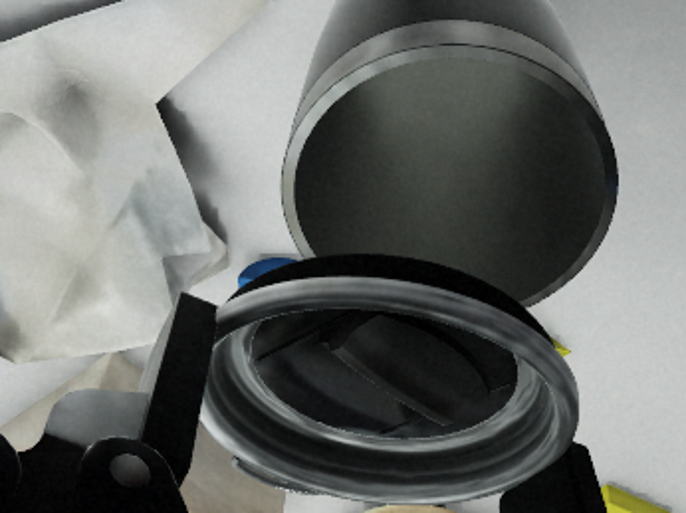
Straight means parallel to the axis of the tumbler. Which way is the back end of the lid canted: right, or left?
It's canted left.
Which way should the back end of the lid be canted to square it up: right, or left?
It should be canted right.
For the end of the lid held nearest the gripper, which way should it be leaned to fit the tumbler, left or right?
right
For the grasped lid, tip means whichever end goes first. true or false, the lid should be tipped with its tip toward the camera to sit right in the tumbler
false
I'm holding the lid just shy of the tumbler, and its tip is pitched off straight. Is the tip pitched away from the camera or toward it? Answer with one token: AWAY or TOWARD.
TOWARD
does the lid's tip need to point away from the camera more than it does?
yes
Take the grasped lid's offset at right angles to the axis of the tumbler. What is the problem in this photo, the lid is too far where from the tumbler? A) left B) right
A
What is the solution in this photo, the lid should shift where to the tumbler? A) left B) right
B
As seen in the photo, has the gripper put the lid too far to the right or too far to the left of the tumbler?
It has put it too far to the left.
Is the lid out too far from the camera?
Yes
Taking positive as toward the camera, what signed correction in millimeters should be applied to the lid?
+12.8 mm
